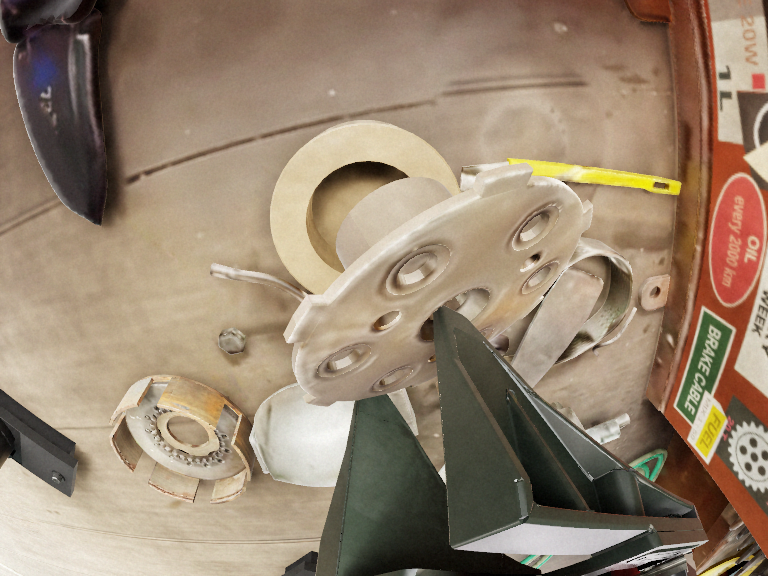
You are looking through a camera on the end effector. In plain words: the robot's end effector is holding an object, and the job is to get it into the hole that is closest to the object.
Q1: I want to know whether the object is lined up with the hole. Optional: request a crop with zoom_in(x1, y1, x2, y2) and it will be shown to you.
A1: zoom_in(270, 30, 570, 330)
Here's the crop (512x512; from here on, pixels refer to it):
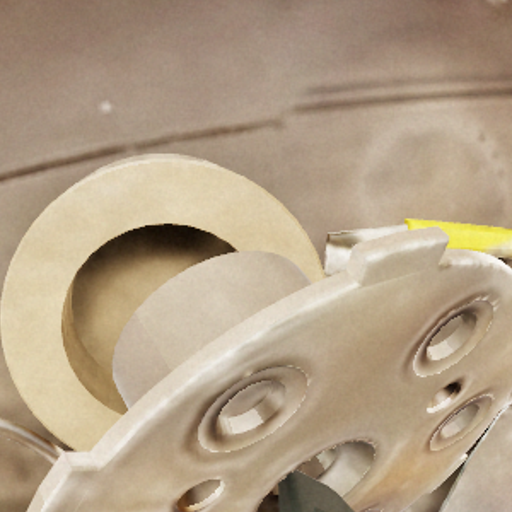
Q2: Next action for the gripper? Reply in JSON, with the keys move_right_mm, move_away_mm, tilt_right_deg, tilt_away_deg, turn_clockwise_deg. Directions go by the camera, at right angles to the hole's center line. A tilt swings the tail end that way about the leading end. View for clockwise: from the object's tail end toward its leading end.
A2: {"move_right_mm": -10.4, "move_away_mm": 2.0, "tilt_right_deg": -17, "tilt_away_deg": -34, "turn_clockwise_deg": 0}
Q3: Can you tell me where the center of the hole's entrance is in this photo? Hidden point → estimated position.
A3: (166, 327)
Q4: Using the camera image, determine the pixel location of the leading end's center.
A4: (213, 336)
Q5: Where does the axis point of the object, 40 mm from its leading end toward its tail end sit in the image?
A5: (309, 478)
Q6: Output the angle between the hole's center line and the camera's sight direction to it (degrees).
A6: 16.5 degrees
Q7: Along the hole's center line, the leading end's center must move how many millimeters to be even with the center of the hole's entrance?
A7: 20.9 mm
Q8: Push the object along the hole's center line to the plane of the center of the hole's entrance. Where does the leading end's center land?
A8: (205, 311)
